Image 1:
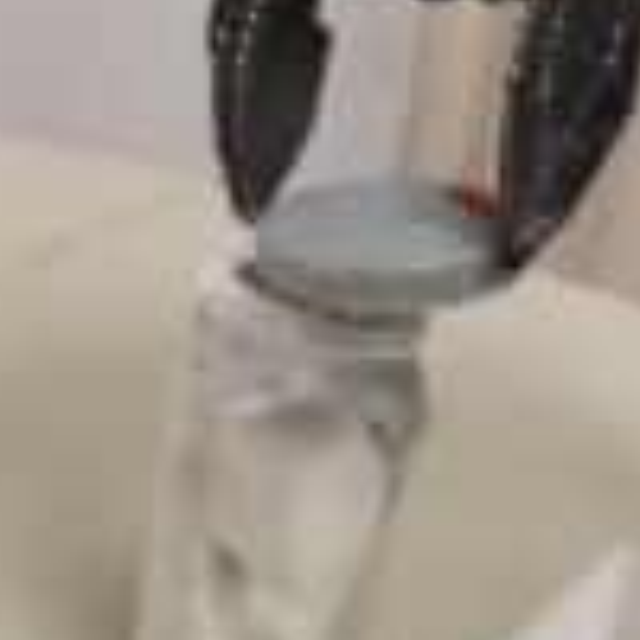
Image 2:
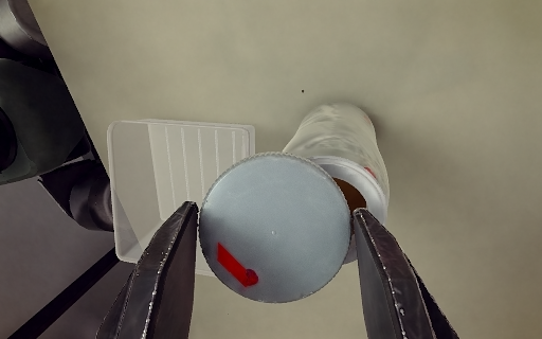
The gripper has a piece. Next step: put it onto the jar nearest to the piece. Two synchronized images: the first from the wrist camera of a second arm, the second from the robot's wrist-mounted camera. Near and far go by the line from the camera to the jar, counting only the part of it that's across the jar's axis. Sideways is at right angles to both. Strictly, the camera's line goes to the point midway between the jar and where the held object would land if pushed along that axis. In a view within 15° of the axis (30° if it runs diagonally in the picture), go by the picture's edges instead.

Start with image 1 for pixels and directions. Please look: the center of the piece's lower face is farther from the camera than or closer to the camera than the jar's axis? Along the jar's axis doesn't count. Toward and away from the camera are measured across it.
Closer
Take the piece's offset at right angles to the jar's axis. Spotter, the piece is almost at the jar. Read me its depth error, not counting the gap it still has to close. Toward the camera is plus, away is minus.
+8.8 mm
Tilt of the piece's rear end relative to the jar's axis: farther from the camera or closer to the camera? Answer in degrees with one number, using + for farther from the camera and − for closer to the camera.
-8.5
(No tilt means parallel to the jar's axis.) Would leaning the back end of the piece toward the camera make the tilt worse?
Yes
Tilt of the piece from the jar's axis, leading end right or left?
Right
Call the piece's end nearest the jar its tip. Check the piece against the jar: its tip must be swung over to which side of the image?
Left
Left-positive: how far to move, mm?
13.2 mm
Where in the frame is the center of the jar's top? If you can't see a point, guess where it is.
(317, 283)
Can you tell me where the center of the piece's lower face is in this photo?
(391, 260)
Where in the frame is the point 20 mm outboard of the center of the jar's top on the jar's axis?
(332, 189)
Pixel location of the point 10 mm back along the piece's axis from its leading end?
(386, 212)
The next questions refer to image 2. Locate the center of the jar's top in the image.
(322, 218)
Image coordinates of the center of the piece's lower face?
(275, 224)
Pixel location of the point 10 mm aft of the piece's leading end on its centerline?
(273, 233)
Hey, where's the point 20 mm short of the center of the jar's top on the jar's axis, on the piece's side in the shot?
(317, 249)
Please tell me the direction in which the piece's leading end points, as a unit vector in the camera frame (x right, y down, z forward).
[0.05, -0.12, 0.99]
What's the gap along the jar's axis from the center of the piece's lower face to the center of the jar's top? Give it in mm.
10.5 mm
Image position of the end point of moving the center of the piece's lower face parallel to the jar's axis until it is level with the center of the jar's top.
(281, 209)
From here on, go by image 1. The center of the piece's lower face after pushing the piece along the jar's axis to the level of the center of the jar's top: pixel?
(382, 311)
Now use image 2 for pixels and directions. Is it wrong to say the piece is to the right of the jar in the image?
Yes
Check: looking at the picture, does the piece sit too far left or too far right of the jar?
Too far left
